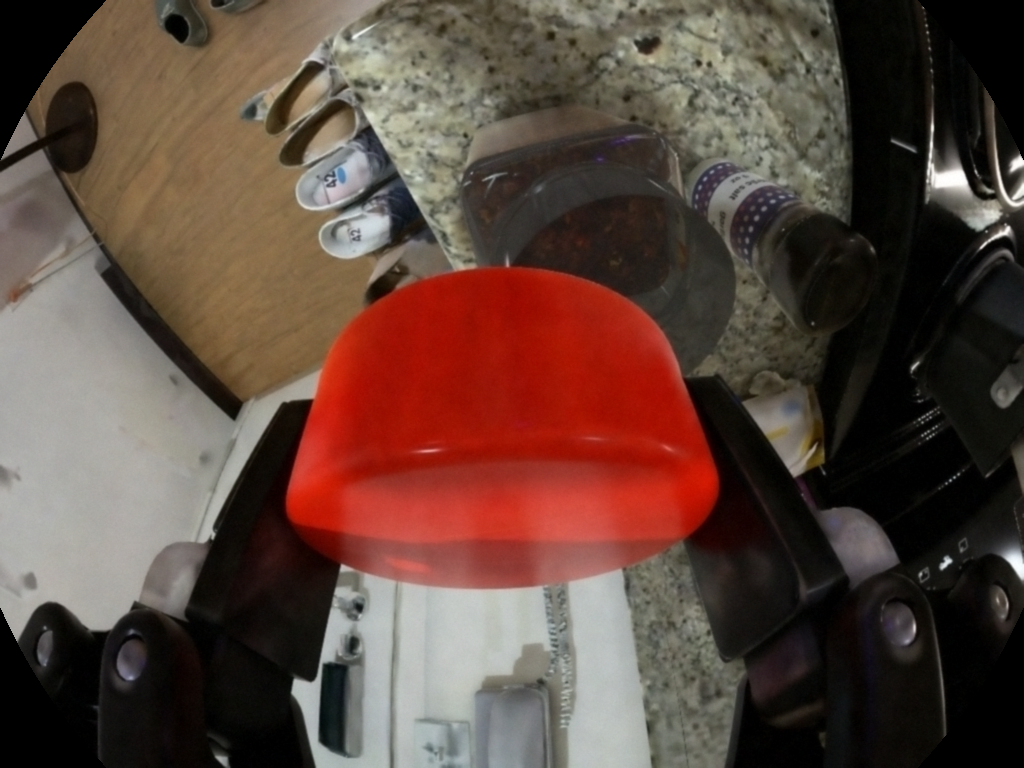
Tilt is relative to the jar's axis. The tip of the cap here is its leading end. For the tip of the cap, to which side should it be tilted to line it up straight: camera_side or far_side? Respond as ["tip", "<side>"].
["tip", "far_side"]

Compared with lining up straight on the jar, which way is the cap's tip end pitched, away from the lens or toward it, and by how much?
Toward the lens, 5.5°

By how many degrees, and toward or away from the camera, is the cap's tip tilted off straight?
5.5 degrees, toward the camera.

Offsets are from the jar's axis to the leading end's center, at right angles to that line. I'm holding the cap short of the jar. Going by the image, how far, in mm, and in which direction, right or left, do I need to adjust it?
25.2 mm, right

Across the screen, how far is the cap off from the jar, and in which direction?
25.2 mm to the left

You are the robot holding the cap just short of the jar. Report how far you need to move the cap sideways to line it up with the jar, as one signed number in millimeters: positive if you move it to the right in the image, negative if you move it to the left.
+25.2 mm

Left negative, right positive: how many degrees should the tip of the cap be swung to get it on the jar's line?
-1.6°
